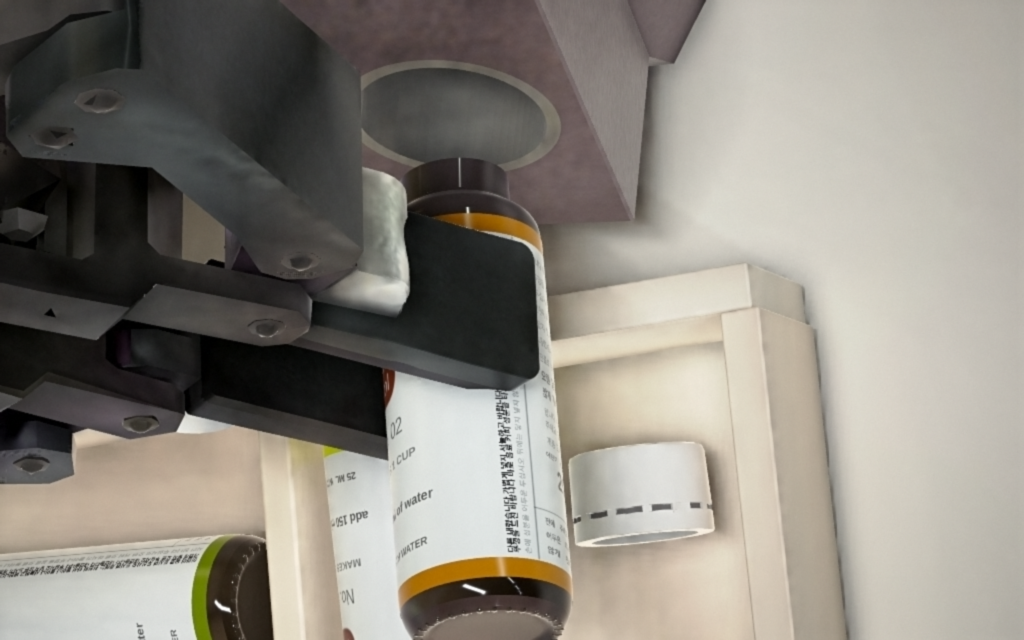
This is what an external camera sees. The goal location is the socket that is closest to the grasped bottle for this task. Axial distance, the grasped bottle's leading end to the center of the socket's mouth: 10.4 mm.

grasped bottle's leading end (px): (453,183)
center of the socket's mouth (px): (450,118)
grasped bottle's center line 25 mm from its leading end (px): (465,338)
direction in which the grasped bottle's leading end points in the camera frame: [-0.08, -0.90, 0.42]
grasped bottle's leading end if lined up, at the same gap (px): (443,180)
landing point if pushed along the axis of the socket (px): (460,122)
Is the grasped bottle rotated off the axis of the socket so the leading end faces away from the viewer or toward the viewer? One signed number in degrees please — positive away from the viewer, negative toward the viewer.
-2
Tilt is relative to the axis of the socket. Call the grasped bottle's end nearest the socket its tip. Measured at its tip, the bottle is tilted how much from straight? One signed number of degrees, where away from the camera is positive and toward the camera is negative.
-2°
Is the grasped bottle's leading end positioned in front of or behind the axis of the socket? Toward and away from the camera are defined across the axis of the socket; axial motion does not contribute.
behind
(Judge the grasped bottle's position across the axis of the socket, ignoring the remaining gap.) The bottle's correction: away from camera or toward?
Toward the camera.
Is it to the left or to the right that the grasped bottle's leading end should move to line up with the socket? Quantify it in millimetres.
left, 1.5 mm
